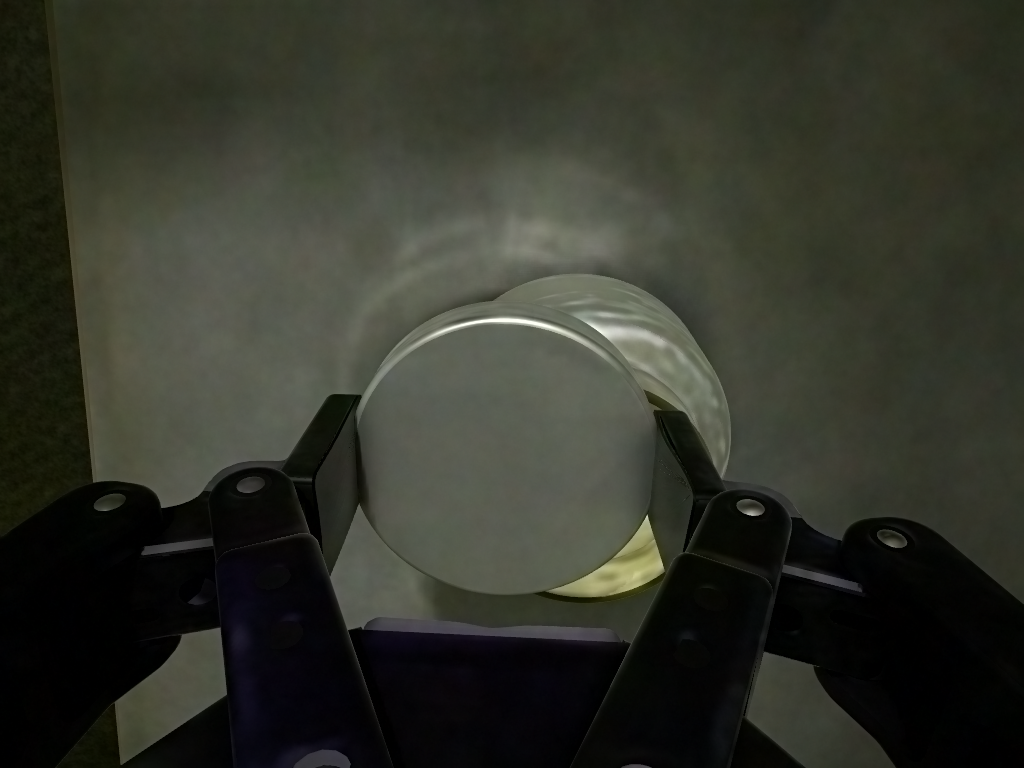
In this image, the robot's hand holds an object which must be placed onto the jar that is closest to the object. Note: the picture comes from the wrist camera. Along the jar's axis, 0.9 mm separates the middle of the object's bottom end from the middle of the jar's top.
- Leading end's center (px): (506, 441)
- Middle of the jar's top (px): (587, 501)
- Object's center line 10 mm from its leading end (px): (504, 462)
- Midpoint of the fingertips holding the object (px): (506, 428)
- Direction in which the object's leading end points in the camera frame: [0.02, -0.36, 0.93]
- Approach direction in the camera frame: [0.02, -0.37, 0.93]
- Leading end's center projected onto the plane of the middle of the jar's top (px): (506, 439)
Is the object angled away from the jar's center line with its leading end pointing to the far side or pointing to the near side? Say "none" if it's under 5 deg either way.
none
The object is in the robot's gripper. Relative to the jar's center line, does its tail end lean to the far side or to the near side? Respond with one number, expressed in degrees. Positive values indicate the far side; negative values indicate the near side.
-1
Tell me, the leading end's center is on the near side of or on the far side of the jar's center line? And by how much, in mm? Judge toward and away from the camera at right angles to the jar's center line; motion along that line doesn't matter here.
16.8 mm to the near side
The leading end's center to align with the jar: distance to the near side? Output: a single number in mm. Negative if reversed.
-16.8
